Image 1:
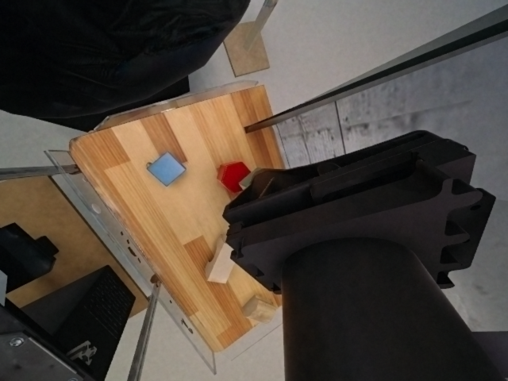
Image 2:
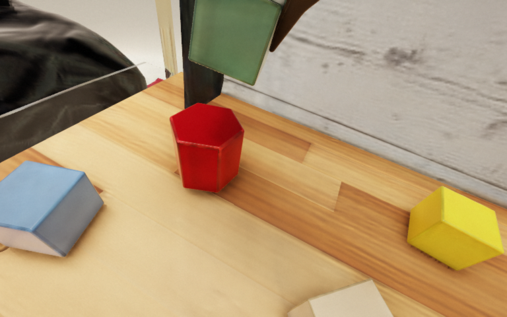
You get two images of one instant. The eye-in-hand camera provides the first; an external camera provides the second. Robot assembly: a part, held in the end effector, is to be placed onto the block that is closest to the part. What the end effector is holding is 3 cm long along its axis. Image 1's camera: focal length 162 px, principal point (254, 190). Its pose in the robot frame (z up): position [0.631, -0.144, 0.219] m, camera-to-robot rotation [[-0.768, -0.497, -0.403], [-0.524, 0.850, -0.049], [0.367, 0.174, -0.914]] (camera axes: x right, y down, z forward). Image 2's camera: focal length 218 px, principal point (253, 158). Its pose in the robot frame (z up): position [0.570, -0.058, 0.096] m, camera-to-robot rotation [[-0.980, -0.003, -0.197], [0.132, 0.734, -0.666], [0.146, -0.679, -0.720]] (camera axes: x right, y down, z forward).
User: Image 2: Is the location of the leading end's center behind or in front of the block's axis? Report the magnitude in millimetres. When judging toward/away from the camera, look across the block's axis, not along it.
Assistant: Behind, 2 mm
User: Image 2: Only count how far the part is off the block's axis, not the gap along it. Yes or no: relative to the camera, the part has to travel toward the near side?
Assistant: Yes
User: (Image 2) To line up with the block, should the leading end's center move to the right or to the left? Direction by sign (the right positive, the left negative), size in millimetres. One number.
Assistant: -11
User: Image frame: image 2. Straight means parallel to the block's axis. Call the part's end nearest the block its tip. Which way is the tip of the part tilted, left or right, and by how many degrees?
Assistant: Left, 10 degrees
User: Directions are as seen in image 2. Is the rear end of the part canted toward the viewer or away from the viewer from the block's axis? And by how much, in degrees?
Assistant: Away, 2°
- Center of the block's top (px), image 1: (237, 177)
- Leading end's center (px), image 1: (254, 184)
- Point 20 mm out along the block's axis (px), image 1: (242, 179)
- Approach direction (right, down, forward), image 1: [-0.37, -0.17, 0.91]
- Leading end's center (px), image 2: (230, 63)
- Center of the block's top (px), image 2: (207, 123)
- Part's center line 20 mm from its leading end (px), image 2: (242, 15)
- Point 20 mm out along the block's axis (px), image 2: (206, 90)
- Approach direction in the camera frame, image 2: [-0.15, 0.68, 0.72]
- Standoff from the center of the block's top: 34 mm
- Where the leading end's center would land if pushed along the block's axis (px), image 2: (226, 121)
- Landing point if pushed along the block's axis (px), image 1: (244, 181)
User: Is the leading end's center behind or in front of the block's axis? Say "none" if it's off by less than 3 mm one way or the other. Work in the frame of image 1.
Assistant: Behind
